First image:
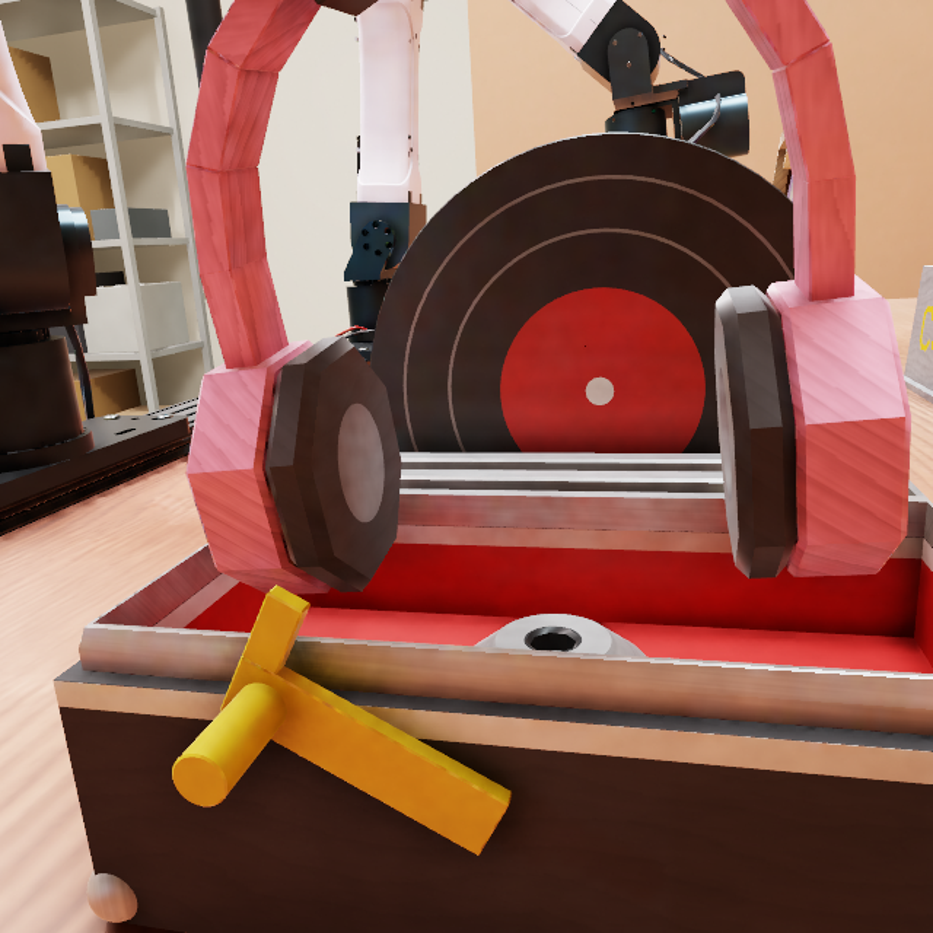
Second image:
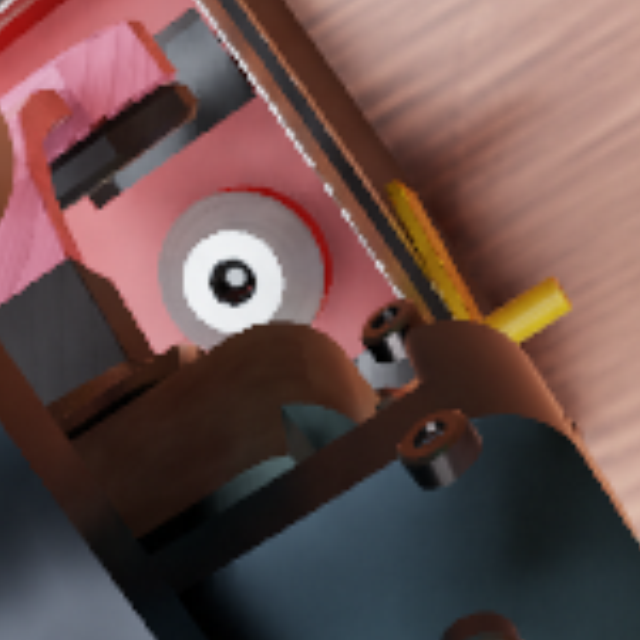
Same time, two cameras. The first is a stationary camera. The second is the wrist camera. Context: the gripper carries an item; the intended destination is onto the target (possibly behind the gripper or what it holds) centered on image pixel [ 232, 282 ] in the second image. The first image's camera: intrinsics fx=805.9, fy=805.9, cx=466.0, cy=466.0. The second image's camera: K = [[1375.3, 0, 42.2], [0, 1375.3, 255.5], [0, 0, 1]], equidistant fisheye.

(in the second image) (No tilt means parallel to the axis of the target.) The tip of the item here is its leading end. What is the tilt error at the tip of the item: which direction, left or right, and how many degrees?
Left, 9°
